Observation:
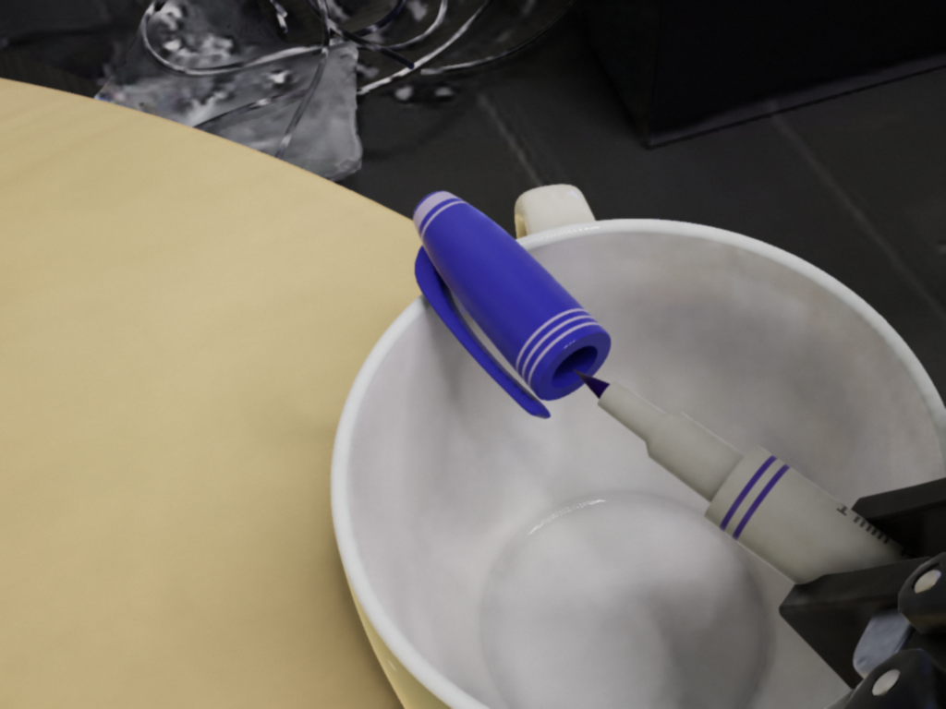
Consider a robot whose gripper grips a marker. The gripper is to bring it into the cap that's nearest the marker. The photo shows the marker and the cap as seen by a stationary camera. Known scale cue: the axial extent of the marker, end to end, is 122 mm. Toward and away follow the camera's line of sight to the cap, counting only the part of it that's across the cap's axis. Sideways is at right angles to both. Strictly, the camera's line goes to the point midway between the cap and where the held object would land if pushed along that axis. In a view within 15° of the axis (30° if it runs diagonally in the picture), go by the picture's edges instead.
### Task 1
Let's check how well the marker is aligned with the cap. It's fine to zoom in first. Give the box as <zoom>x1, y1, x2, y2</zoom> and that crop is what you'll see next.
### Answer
<zoom>450, 270, 680, 500</zoom>
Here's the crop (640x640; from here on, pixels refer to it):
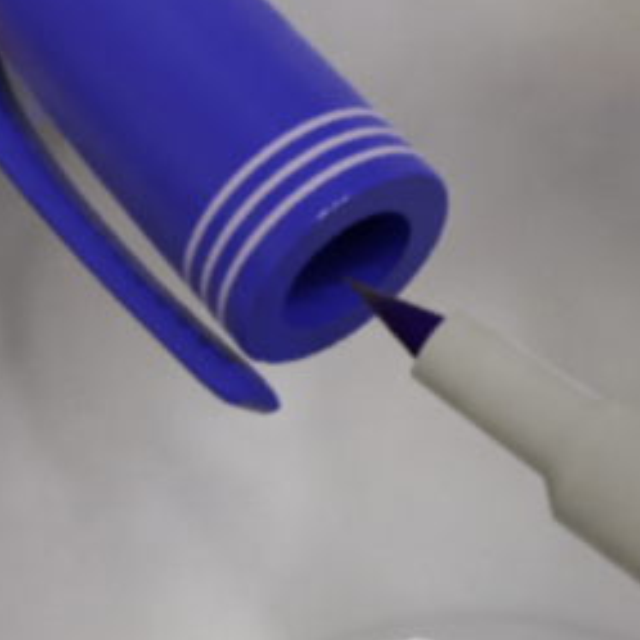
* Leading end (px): [339, 274]
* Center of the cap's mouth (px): [346, 270]
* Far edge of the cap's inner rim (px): [369, 295]
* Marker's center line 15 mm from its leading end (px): [524, 404]
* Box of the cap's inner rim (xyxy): [282, 211, 410, 329]
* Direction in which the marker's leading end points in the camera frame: [-0.76, -0.56, 0.33]
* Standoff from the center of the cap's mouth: 4 mm
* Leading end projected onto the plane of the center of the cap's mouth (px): [300, 230]
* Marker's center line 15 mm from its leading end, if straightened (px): [483, 432]
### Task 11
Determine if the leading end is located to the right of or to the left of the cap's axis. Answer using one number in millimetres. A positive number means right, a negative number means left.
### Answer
-1
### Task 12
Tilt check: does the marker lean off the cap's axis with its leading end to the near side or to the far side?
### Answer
Near side
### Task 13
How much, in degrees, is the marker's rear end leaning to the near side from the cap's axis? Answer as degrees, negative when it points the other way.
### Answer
-10.0
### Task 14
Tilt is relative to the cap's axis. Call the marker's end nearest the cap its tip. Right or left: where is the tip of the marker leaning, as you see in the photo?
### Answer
left
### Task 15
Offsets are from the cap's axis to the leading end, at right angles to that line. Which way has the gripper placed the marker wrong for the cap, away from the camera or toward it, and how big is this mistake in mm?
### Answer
Toward the camera, 9 mm.
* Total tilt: 15.6°
